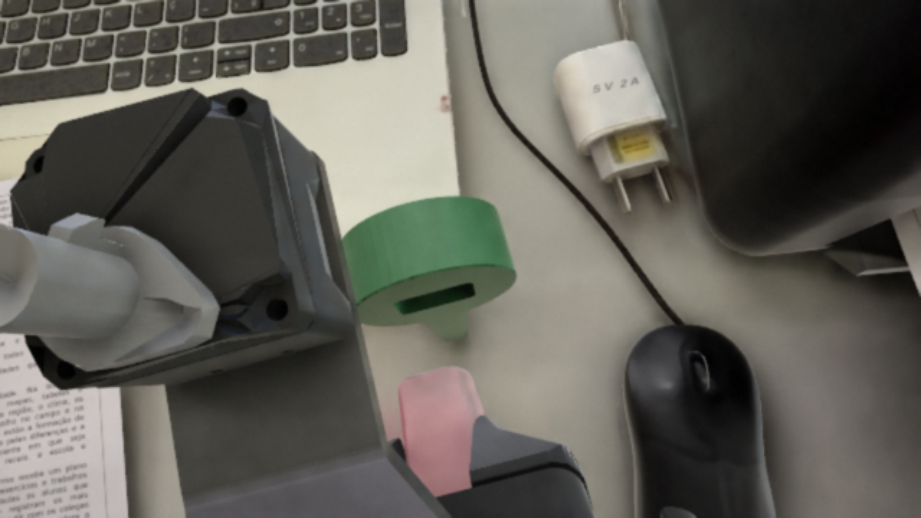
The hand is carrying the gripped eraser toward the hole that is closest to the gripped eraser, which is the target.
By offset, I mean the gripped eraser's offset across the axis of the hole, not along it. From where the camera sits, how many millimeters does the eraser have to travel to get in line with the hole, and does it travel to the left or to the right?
6.9 mm, to the right
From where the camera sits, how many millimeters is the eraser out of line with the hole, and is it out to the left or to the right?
6.9 mm, to the left
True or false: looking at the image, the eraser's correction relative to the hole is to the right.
True
